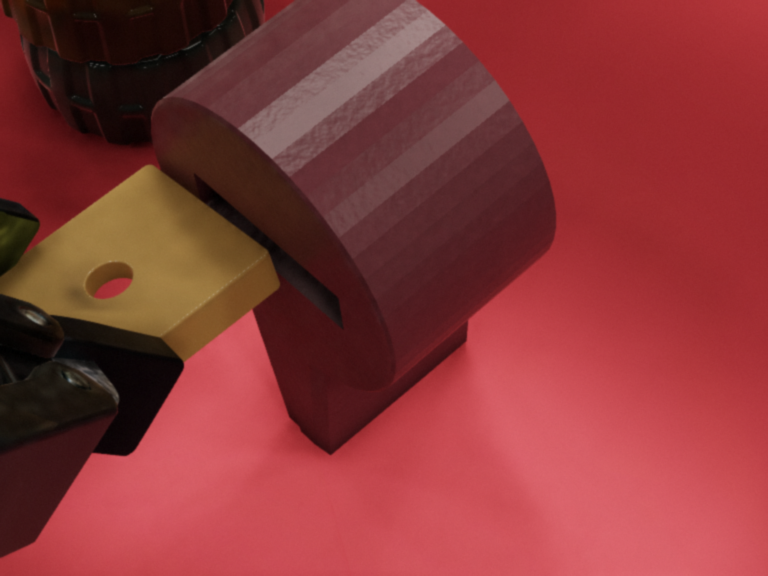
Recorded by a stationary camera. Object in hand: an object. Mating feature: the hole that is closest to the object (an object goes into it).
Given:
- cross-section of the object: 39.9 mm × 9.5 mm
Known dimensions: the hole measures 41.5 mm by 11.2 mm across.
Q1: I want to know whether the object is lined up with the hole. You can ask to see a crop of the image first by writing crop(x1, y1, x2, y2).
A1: crop(60, 10, 420, 370)
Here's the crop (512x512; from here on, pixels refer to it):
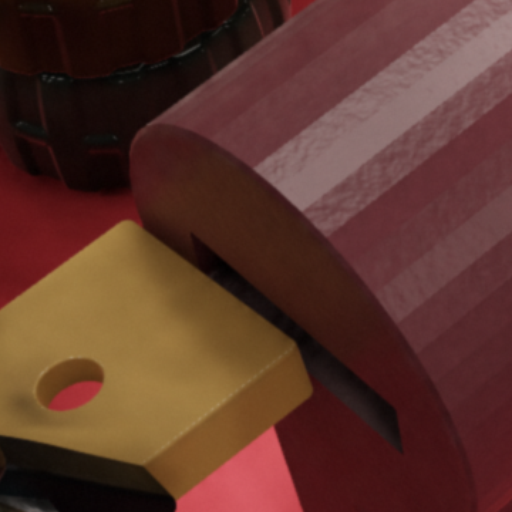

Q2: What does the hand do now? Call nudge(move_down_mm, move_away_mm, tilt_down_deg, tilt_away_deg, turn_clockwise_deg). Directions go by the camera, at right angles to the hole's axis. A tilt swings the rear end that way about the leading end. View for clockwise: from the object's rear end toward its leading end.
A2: nudge(10.4, -10.4, 1, 0, 12)

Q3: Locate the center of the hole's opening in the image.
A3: (295, 341)

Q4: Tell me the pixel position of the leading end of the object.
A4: (220, 301)

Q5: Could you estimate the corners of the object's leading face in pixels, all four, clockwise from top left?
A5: (127, 215), (300, 343), (318, 392), (146, 262)

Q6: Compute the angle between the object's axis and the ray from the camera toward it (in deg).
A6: 73.4

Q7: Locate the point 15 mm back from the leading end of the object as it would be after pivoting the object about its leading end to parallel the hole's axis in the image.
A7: (136, 367)

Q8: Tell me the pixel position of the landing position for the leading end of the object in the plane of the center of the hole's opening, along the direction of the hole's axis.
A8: (229, 295)
